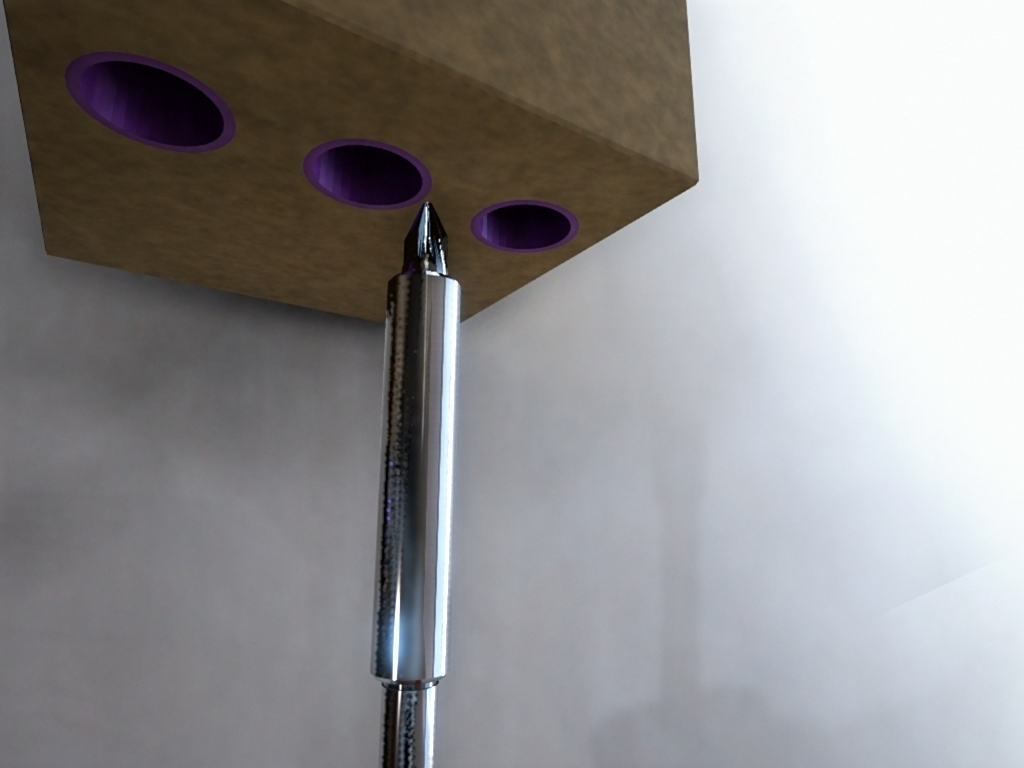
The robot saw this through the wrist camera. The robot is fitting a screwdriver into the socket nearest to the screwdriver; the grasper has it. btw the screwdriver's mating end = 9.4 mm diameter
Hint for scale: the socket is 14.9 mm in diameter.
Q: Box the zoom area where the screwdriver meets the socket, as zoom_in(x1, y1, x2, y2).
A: zoom_in(260, 60, 610, 410)
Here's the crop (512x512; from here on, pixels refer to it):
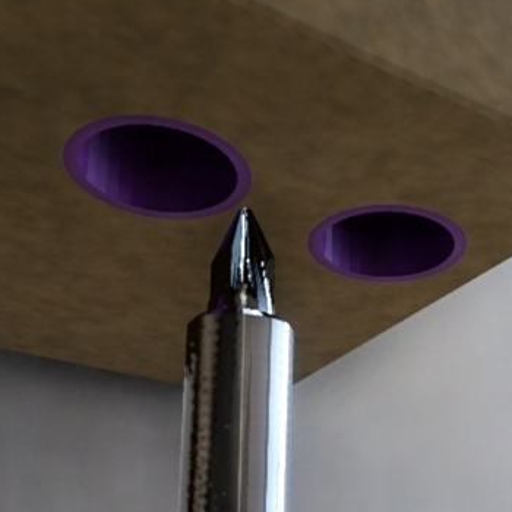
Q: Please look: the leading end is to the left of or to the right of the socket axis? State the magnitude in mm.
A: 8.0 mm right
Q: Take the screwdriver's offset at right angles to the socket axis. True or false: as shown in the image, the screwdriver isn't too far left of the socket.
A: True
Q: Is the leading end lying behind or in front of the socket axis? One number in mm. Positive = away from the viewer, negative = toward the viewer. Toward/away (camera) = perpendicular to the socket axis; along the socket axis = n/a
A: -4.3
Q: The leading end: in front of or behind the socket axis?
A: in front
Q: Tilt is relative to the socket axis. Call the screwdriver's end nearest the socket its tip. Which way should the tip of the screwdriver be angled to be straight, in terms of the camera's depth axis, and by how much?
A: Away from the camera, 4°
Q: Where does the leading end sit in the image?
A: (244, 209)
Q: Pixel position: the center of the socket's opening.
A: (159, 172)
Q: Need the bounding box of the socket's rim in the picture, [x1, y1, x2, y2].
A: [78, 124, 237, 212]
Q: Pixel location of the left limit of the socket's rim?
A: (78, 162)
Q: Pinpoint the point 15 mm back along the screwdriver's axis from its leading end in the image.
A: (239, 368)
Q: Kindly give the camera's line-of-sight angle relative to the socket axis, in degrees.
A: 59
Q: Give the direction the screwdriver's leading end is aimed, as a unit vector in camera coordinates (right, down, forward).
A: [0.01, -0.98, 0.18]
